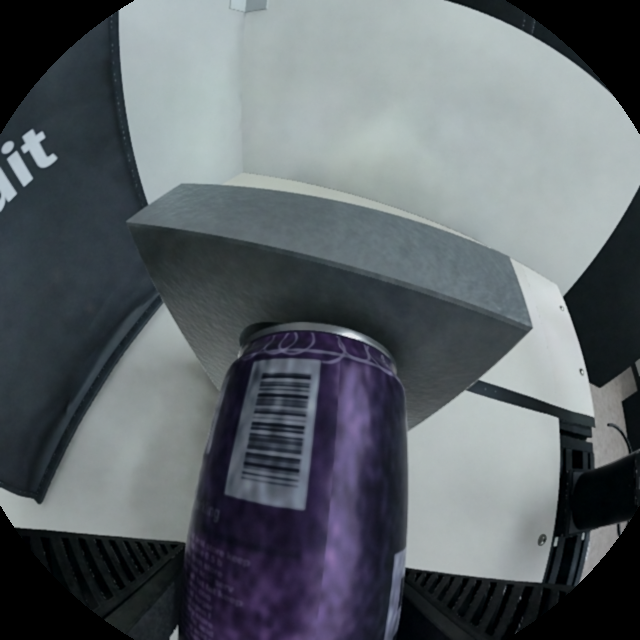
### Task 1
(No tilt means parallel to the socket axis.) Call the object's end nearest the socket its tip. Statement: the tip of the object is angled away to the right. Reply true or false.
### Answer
false
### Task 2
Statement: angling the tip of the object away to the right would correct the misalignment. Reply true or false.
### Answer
true
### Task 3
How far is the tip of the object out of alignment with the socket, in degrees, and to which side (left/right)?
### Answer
13 degrees, left
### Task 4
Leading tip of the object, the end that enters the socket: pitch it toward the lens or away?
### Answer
Toward the lens
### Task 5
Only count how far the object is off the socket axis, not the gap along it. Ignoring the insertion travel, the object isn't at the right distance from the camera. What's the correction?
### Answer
Move it farther from the camera.
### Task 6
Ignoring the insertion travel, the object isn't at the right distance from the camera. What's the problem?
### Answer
It's too close to the camera.
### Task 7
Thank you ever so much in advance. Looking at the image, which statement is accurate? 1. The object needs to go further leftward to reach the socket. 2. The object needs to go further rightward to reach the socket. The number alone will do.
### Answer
1
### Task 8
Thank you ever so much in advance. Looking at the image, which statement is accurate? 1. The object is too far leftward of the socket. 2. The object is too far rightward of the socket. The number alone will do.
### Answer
2
